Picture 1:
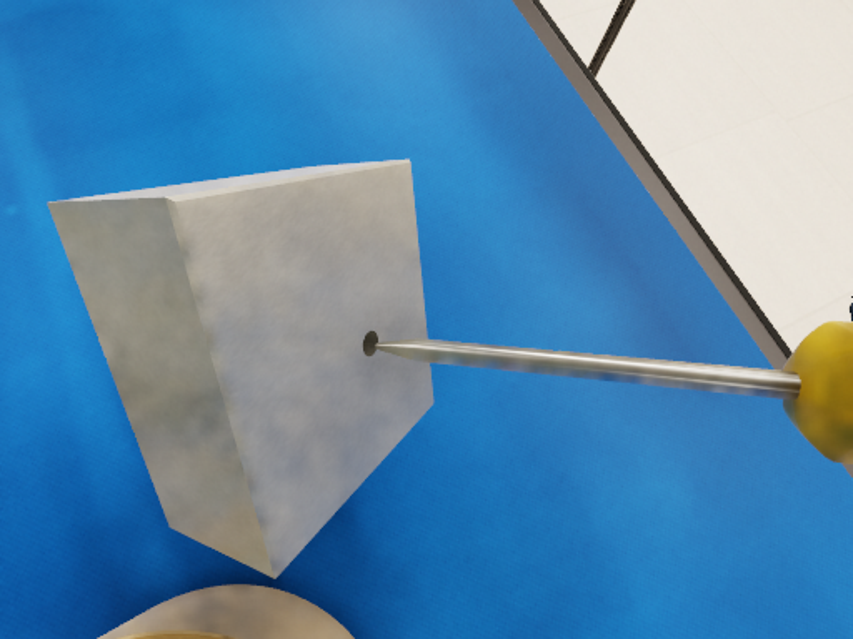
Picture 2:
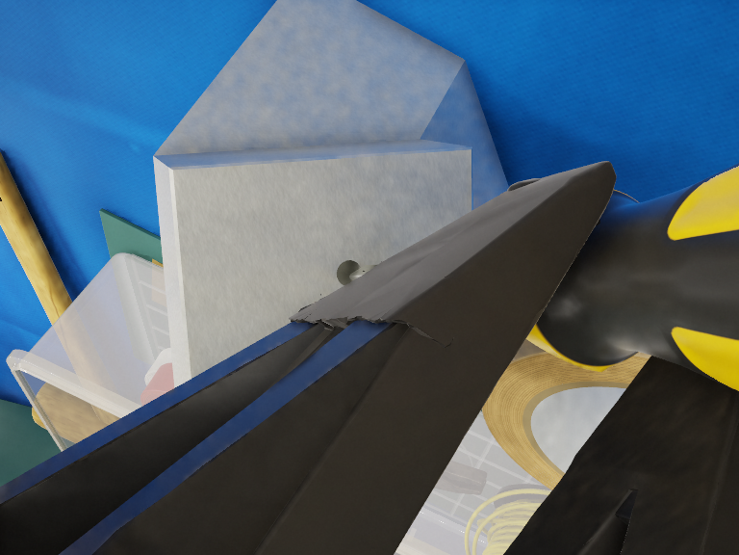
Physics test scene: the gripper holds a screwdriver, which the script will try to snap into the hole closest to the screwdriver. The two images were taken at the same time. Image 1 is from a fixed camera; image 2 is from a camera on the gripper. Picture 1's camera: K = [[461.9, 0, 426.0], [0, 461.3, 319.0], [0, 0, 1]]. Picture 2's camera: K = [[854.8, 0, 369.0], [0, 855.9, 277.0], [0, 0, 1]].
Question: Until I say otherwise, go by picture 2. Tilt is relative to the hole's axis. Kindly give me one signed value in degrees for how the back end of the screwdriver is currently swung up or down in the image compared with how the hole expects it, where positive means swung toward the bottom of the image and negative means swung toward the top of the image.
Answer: -11°
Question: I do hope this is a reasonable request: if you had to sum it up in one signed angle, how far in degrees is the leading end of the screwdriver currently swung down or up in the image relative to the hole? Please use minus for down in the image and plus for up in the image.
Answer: -11°
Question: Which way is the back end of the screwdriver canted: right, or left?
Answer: It's canted right.
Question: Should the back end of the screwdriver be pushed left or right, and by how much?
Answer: Left, 3°
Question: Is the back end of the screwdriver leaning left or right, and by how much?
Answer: Right, 3°
